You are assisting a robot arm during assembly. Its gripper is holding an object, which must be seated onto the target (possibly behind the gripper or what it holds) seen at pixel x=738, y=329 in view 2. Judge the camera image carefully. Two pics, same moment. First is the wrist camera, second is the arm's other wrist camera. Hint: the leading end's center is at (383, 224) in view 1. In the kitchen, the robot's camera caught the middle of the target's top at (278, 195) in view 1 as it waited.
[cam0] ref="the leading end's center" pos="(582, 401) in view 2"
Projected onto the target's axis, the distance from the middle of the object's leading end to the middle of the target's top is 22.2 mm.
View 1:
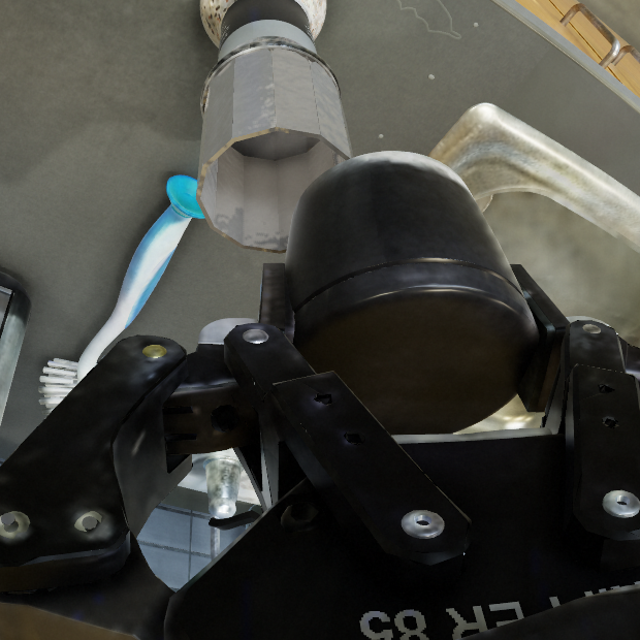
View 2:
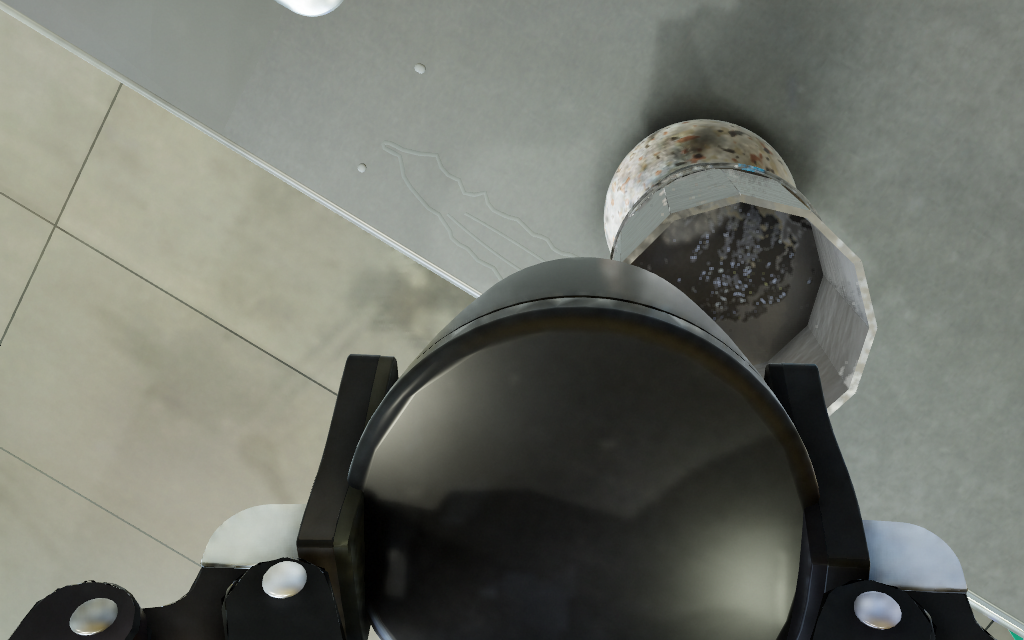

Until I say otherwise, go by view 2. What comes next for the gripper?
Tilt the object's rear end 3 deg to the left, pivoting on its leading end. Move the object 28 mm to the right and 4 mm toward the viewer. Then slide it straight on.
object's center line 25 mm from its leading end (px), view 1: (394, 292)
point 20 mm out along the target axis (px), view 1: (281, 241)
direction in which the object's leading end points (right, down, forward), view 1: [0.03, -0.62, 0.79]
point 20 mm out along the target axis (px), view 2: (749, 360)
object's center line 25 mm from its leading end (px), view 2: (583, 459)
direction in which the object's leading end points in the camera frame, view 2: [0.06, -0.27, 0.96]
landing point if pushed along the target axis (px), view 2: (588, 363)
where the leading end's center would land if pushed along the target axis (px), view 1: (371, 173)
